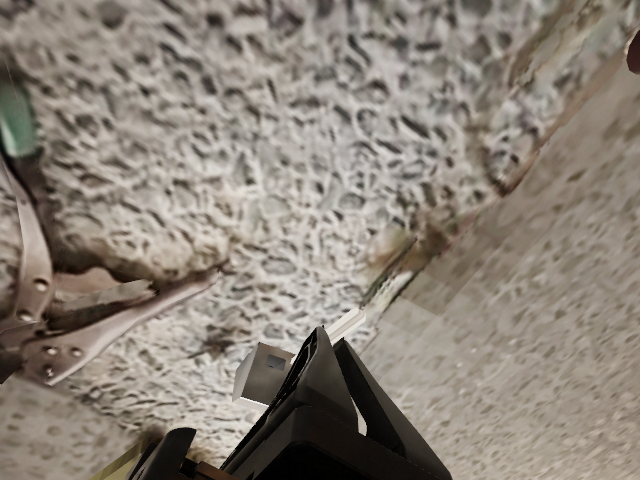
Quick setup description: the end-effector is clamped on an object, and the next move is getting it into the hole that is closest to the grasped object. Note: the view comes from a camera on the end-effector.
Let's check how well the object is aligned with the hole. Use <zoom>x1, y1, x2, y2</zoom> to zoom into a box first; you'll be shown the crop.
<zoom>240, 300, 350, 410</zoom>
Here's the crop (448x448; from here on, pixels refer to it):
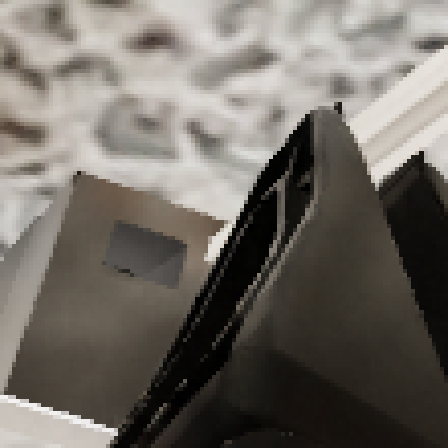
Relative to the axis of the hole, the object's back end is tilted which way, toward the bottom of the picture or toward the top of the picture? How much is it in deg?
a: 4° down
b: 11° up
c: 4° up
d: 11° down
b
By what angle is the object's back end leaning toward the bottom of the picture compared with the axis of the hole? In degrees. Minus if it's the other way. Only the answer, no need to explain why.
-11
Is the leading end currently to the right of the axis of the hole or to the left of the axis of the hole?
Right
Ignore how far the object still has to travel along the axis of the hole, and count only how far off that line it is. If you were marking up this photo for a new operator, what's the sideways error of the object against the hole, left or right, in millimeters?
Right, 10.7 mm
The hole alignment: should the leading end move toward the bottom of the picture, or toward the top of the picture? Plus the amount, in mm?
Up, 0.2 mm
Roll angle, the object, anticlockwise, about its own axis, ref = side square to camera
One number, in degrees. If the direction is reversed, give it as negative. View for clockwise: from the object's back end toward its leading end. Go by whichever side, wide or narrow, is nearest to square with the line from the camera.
+32
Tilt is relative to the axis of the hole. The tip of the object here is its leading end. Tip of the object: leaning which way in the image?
Left
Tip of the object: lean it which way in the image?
Right
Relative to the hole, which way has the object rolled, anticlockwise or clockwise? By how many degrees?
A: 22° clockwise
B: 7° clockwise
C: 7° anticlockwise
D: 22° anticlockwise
B
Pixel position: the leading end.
(221, 258)
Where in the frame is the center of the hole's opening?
(146, 254)
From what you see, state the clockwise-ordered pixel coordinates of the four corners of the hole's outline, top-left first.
(116, 219), (189, 243), (176, 290), (101, 265)
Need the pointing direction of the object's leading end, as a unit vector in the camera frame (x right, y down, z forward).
[-0.52, 0.61, 0.60]
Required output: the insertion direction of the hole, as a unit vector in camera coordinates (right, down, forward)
[-0.35, 0.50, 0.79]
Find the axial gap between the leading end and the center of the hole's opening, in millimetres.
1.9 mm
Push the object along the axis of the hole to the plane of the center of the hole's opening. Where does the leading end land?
(217, 260)
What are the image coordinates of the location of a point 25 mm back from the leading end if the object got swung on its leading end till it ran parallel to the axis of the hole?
(275, 226)
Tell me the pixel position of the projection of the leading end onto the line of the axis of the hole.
(149, 252)
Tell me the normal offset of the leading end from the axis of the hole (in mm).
10.7 mm
